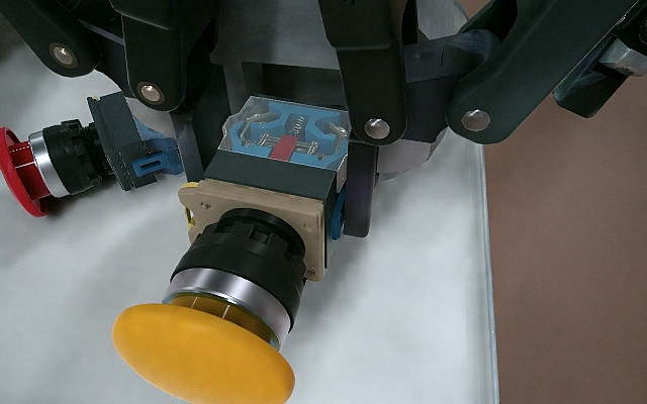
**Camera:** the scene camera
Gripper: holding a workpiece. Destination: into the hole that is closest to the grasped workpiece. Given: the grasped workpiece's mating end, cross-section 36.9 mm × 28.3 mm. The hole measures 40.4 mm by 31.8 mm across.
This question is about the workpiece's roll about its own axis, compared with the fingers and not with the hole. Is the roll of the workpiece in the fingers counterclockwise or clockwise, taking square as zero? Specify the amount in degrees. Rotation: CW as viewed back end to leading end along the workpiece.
1 degree counterclockwise

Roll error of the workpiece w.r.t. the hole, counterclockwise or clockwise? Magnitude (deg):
1 degree counterclockwise

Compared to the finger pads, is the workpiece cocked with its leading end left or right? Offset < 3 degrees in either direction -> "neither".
neither

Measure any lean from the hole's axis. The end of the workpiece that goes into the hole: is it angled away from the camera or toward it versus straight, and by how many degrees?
Away from the camera, 7°

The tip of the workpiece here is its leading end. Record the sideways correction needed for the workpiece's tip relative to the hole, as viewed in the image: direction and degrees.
Left, 8°

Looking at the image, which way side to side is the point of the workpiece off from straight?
Right

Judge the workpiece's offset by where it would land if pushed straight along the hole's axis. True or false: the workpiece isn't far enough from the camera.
False

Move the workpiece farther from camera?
No
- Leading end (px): [308, 137]
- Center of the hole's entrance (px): [312, 107]
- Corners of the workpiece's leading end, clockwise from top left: [253, 90], [362, 107], [357, 179], [263, 162]
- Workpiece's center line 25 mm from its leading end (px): [281, 194]
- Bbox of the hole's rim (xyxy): [240, 61, 381, 148]
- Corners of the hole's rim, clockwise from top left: [240, 61], [381, 73], [374, 148], [255, 135]
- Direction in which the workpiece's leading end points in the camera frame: [0.27, -0.71, 0.65]
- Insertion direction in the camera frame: [0.15, -0.81, 0.56]
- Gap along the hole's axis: 9 mm
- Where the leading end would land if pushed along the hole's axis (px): [313, 115]
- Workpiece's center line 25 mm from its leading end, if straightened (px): [292, 204]
